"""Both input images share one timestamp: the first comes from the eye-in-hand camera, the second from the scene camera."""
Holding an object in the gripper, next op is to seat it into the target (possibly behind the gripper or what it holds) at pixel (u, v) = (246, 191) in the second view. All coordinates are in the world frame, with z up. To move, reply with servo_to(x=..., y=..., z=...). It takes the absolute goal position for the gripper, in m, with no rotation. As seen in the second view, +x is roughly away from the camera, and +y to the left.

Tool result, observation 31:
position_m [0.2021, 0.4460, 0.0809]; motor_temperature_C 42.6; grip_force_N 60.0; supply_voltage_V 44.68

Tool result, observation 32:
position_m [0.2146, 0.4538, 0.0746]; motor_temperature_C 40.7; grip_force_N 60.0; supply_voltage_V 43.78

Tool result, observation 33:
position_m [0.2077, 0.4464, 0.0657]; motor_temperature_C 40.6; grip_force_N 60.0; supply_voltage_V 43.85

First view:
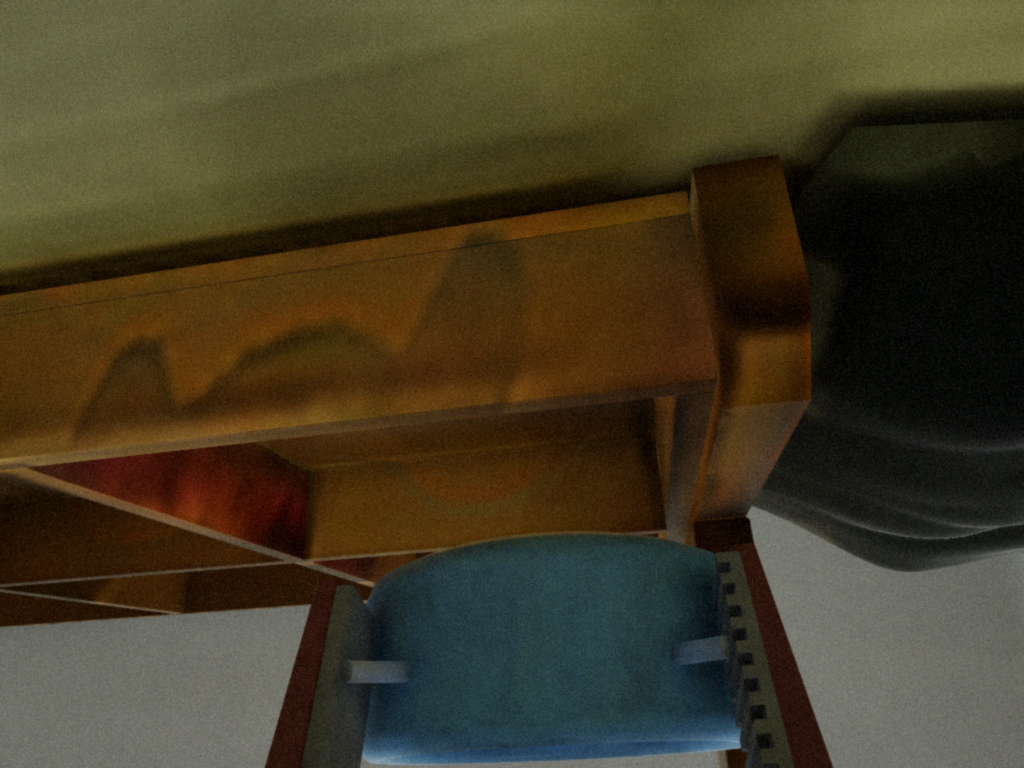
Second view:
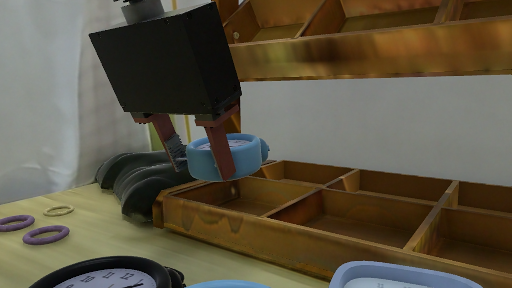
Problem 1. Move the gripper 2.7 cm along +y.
servo_to(x=0.2077, y=0.4734, z=0.0657)

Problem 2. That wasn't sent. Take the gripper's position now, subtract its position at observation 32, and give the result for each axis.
[-0.0069, -0.0074, -0.0089]
